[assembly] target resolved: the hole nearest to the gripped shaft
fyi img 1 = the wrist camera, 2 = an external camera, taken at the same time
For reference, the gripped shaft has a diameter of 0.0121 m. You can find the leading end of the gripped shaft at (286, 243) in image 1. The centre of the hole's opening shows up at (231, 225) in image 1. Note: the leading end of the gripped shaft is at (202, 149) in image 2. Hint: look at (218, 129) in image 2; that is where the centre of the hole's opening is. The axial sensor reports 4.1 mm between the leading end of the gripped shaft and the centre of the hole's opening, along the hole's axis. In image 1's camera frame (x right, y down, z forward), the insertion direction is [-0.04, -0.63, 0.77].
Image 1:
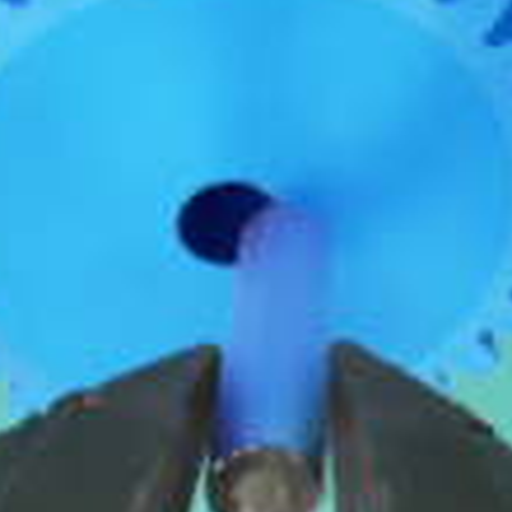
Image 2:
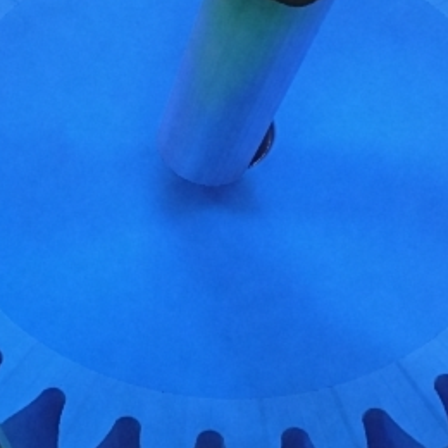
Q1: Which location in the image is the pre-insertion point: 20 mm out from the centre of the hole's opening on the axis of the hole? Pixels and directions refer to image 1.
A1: (236, 326)
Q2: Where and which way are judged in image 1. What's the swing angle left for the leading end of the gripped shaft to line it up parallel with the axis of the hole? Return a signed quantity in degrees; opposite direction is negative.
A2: 5.5
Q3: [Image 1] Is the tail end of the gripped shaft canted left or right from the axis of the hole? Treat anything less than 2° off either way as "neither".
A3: Left
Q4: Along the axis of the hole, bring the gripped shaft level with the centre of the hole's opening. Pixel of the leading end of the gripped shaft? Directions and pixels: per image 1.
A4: (284, 223)
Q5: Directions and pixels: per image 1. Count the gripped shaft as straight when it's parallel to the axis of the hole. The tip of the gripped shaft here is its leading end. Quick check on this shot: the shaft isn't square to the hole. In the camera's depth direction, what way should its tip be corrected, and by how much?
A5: Toward the camera, 11.8°
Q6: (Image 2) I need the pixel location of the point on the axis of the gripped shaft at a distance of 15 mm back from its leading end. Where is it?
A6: (241, 57)
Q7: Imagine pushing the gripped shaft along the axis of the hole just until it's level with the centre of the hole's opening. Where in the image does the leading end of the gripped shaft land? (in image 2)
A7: (200, 169)
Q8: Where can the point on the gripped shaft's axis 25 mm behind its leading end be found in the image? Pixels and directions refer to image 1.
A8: (277, 344)
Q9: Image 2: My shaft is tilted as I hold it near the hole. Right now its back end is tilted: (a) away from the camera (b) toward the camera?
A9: a
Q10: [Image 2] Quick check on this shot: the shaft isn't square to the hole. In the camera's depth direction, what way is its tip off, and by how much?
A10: Toward the camera, 3.5°
